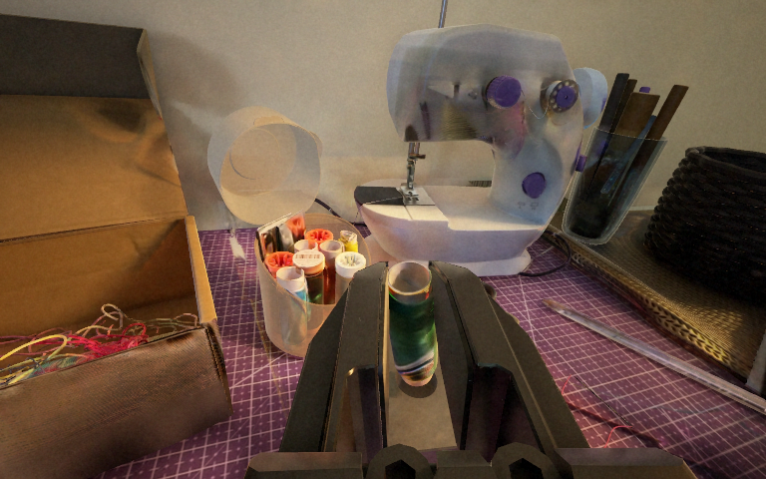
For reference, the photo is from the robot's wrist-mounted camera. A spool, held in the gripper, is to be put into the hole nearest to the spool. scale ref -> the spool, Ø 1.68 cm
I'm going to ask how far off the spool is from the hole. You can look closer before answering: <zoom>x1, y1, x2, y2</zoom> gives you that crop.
<zoom>340, 190, 570, 420</zoom>
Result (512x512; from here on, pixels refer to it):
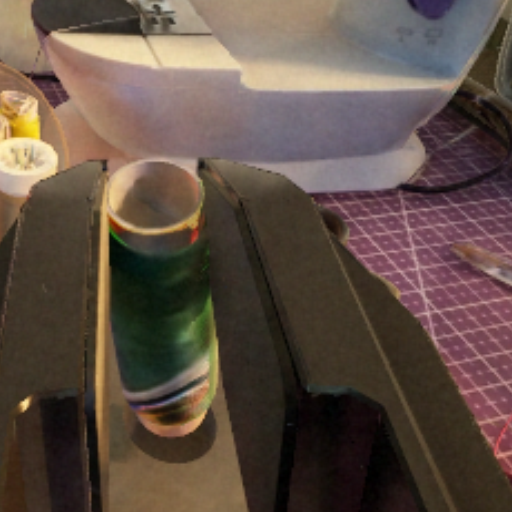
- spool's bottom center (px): (170, 401)
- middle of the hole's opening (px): (170, 420)
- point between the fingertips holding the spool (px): (152, 172)
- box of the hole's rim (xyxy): [123, 381, 217, 463]
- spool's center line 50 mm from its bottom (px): (155, 222)
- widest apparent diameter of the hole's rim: 96 px
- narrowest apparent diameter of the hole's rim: 78 px
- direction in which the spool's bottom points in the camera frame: [0.11, 0.75, 0.65]
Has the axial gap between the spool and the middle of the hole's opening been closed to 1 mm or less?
no
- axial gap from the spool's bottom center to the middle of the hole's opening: 10.4 mm
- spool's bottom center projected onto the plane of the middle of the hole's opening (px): (162, 438)
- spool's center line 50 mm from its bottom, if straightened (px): (218, 177)
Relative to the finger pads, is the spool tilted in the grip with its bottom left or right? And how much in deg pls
right, 4°
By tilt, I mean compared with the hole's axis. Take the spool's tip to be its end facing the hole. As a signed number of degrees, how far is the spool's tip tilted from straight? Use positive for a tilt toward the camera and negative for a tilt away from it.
-14°
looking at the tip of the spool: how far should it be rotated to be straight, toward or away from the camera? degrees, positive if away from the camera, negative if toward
-14°
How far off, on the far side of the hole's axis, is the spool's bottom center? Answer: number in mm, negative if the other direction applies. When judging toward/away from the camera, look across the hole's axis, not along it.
-4.3
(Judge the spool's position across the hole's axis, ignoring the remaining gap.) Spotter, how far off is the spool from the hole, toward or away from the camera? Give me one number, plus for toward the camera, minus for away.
+4.3 mm
